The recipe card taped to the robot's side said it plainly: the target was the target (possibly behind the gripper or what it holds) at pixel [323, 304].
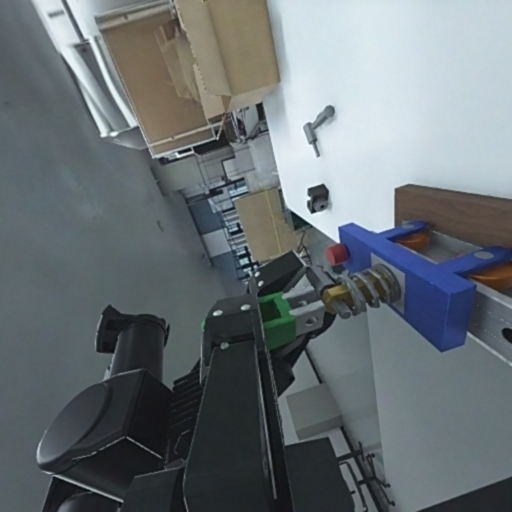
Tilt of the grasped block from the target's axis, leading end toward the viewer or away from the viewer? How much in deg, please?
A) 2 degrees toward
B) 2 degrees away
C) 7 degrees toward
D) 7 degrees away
D

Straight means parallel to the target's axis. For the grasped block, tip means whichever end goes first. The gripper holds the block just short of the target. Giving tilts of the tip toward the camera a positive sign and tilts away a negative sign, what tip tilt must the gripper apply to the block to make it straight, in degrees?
+7°

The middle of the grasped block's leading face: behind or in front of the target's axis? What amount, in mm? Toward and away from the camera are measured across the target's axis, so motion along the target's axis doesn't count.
Unclear from this view: somewhere between 10.0 mm in front and 3.0 mm behind. A closer look or another angle would help.
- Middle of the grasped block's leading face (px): [317, 305]
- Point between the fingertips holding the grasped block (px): [243, 322]
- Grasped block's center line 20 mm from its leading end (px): [290, 314]
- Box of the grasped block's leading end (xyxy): [309, 283, 325, 327]
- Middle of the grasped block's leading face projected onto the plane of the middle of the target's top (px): [323, 303]
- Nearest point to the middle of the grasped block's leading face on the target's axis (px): [316, 306]
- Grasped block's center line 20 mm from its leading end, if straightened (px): [290, 314]
